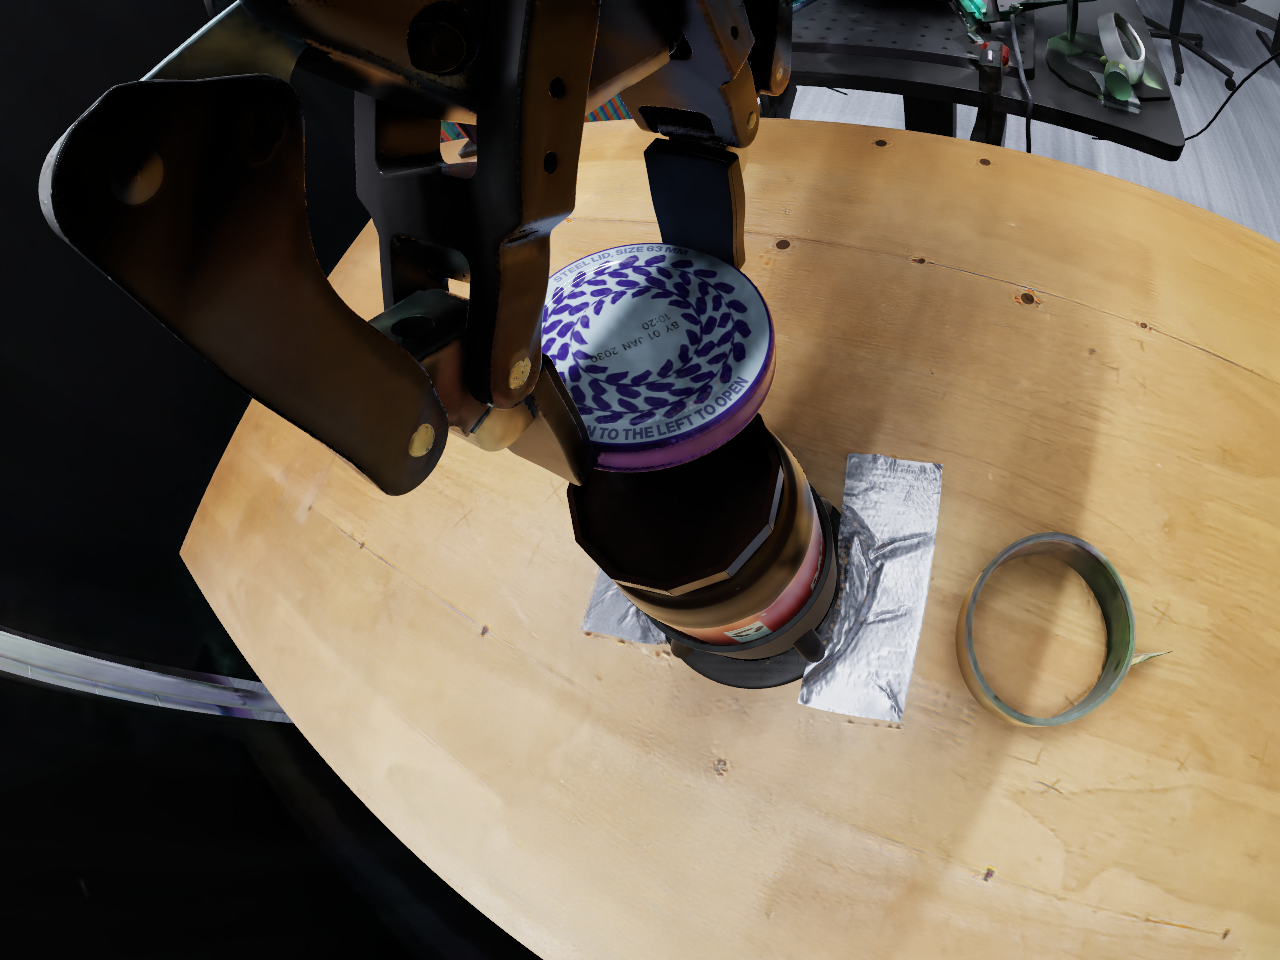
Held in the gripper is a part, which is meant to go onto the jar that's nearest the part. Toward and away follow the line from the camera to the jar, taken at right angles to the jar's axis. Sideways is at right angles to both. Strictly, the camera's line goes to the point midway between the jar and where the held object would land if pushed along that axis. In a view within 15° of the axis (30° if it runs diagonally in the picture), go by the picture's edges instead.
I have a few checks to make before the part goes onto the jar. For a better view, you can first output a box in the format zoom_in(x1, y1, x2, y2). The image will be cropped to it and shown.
zoom_in(460, 160, 1040, 740)
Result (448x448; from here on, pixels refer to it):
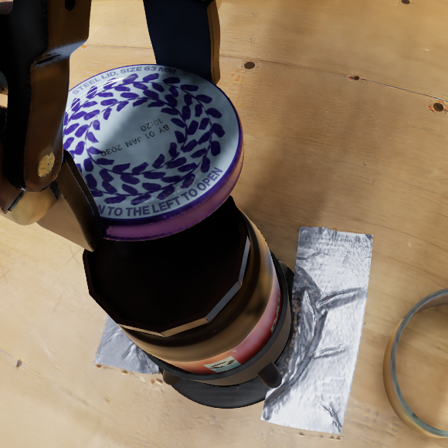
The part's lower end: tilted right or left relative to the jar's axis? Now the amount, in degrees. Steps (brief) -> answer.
Lower end at (139, 149)
10 mm back along its center line: (134, 128)
If it were straight, that would be at (127, 131)
The difference has a component of 7.5 px right
At about 3.3 px/mm, that's 7.5 / 3.3 = 2.3 mm
Its back end leans asin(2.3 / 10) = 13° that way, so its lower end points left
Answer: Left, 13°
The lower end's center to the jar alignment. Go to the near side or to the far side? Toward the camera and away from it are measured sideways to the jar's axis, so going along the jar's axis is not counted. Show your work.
Lower end at (139, 149), jar at (160, 246)
Gap along the axis ≈ 25.6 mm
Pushed straight on, it lands at (164, 188)
Its miss has a component of 44.5 px to the far side
Scale that way ≈ 2.38 px/mm
Offset = 44.5 / 2.38 = 18.7 mm
Answer: Near side
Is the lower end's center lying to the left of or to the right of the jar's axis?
Right
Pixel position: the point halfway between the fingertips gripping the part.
(139, 157)
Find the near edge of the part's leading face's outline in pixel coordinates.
(195, 225)
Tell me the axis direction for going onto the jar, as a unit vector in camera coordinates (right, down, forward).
[0.36, 0.37, 0.86]
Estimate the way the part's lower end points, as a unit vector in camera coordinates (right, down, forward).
[0.13, 0.45, 0.88]
